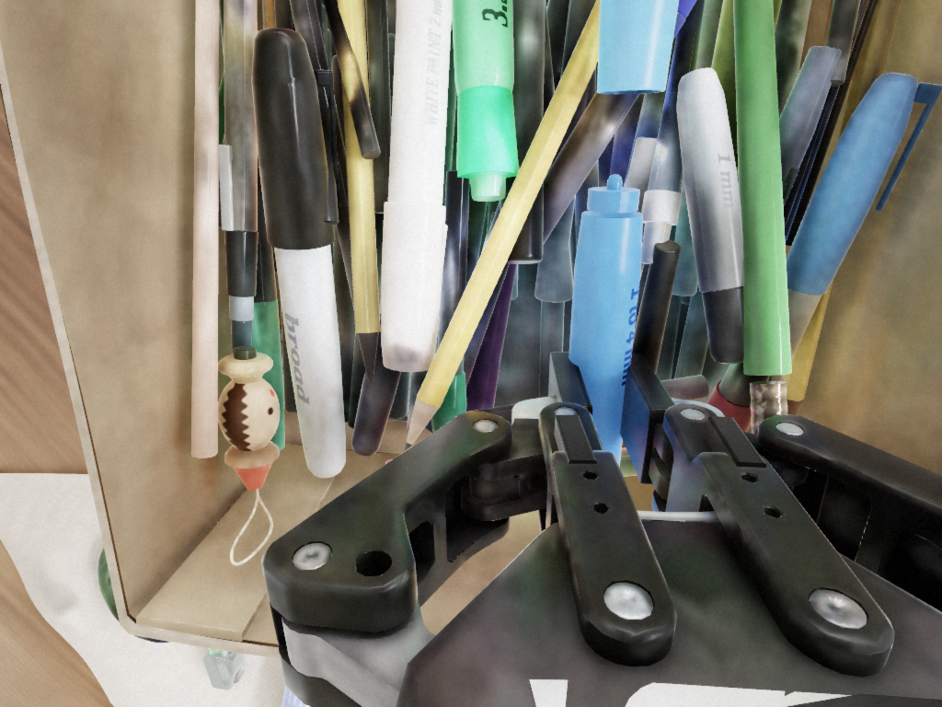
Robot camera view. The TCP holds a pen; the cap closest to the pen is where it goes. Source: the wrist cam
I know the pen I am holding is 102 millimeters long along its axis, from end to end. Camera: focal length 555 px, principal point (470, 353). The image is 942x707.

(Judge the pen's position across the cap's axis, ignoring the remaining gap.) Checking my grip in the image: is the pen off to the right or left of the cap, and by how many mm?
Left, 2 mm

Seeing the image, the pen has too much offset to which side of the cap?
The left
